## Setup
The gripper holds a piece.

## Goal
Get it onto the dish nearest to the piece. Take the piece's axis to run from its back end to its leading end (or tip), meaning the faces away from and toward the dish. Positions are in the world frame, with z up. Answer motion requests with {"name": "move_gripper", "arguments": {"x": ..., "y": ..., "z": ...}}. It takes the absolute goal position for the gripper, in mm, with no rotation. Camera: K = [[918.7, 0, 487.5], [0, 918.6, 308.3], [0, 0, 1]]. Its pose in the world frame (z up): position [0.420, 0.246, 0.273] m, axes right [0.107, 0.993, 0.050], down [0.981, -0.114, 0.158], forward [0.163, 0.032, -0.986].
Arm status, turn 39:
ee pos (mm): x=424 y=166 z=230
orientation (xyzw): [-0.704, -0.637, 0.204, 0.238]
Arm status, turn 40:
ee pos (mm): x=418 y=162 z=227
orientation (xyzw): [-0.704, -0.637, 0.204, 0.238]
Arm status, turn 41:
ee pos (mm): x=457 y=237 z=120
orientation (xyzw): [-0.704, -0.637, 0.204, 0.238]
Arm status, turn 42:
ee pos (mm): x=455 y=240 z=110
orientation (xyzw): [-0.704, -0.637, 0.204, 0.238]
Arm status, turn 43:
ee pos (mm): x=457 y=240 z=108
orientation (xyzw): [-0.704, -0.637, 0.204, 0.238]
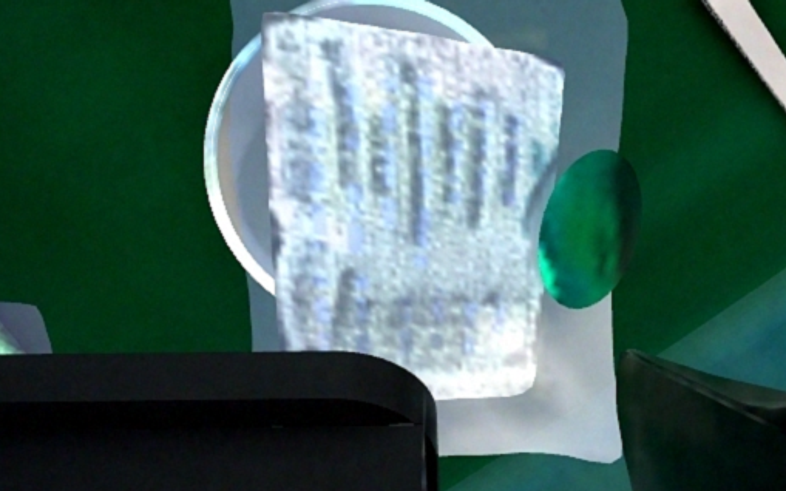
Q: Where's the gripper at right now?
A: x=457 y=240 z=108

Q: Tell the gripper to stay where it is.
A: {"name": "move_gripper", "arguments": {"x": 457, "y": 240, "z": 108}}

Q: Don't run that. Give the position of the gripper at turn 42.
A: x=455 y=240 z=110
